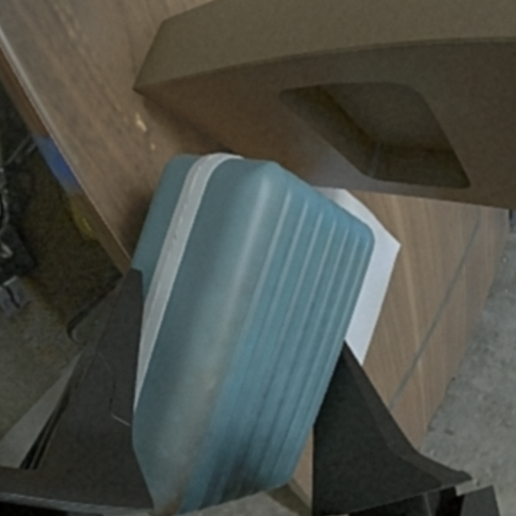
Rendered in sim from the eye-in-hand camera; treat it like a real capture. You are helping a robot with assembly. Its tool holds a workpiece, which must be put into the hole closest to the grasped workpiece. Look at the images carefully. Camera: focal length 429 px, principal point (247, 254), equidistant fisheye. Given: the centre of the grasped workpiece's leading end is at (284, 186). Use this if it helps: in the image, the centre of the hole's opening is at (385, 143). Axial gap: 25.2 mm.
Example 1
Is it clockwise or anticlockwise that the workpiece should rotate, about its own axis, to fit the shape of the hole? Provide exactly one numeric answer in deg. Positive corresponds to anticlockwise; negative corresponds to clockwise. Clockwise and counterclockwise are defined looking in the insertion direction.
0.6
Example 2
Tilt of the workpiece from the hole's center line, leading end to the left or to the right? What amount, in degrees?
1.3° right
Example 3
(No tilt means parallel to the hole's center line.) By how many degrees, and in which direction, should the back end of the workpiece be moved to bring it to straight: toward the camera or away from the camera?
2.3°, toward the camera
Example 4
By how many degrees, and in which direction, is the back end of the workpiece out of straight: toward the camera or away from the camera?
2.3°, away from the camera
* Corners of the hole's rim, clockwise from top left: (266, 89), (412, 79), (475, 191), (369, 180)
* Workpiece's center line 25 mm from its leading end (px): (262, 255)
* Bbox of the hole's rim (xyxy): [266, 79, 475, 191]
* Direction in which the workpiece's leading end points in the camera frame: [0.31, -0.95, 0.03]
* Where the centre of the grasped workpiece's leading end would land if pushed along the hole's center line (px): (303, 122)
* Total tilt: 2.7°
